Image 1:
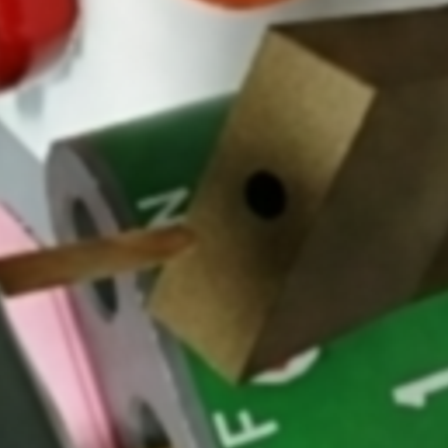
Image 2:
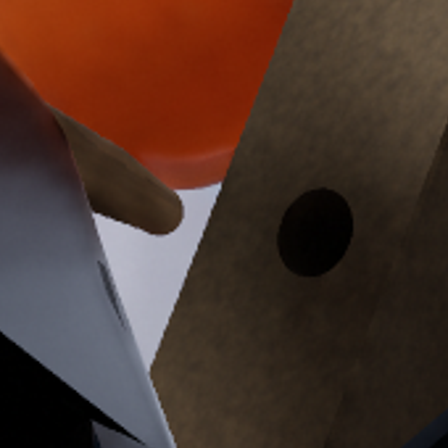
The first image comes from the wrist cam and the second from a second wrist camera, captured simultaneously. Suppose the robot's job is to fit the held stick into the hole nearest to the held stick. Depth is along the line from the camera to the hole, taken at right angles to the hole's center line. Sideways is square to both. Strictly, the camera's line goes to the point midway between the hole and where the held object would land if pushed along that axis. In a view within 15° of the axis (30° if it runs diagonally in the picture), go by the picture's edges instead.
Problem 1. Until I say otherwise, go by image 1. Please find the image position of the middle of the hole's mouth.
(265, 195)
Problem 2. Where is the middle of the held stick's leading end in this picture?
(192, 238)
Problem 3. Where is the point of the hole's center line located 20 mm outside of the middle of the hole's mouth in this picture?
(184, 218)
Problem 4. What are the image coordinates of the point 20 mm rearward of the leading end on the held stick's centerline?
(102, 257)
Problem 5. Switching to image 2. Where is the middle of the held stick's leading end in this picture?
(173, 219)
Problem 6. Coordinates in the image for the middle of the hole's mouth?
(314, 232)
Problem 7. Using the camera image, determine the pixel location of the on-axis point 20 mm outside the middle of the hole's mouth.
(158, 162)
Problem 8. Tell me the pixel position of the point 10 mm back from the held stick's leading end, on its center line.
(91, 171)
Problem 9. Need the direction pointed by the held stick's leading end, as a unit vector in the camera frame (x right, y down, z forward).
[0.54, 0.41, 0.73]
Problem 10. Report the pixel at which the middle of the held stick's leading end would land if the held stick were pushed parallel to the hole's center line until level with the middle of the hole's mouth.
(307, 276)
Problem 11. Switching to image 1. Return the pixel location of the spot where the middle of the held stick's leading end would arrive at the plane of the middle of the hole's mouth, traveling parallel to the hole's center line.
(261, 217)
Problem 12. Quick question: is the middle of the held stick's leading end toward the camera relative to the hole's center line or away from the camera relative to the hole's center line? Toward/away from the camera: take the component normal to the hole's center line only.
Away
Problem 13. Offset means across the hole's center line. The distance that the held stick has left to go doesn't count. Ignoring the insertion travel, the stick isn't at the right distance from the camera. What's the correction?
Bring it closer to the camera.
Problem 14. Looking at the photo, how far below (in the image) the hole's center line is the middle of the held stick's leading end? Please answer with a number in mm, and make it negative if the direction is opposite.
2.9
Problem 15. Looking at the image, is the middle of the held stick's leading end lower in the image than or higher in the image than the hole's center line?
Lower
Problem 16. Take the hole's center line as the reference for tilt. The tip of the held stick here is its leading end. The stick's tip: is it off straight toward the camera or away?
Away, by 3°.
